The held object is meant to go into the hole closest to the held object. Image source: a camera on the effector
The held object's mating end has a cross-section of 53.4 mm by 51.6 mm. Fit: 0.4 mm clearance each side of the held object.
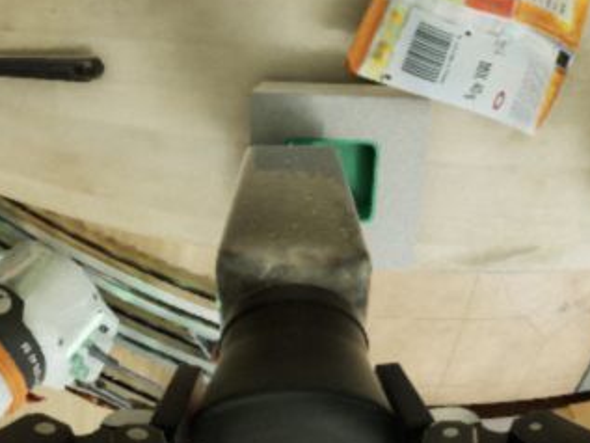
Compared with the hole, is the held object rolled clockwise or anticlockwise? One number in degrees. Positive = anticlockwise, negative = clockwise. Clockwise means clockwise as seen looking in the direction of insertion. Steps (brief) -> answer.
Across its leading end, its midline runs from (247, 184) to (336, 185)
Matched to the hole, that would run from (247, 184) to (336, 185)
So it's rolled about 0°
Final answer: 0
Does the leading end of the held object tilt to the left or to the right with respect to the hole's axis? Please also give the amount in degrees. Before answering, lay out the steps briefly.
Leading end at (291, 185)
50 mm back along its center line: (292, 227)
If it were straight, that would be at (277, 225)
The difference has a component of 14.3 px to the right
At about 2.09 px/mm, that's 14.3 / 2.09 = 6.8 mm
Its tail end leans asin(6.8 / 50) = 8° that way, so its leading end points to the left
Final answer: left, 8 degrees
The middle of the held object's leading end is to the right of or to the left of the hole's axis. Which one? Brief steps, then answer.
Leading end at (291, 185), hole at (330, 182)
Gap along the axis ≈ 16.8 mm
Pushed straight in, it lands at (295, 175)
Its miss has a component of 35.2 px to the left
Scale that way ≈ 1.62 px/mm
Offset = 35.2 / 1.62 = 21.7 mm
Final answer: left
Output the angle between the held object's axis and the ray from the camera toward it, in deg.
24 degrees
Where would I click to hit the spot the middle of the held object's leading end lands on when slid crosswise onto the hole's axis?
(328, 193)
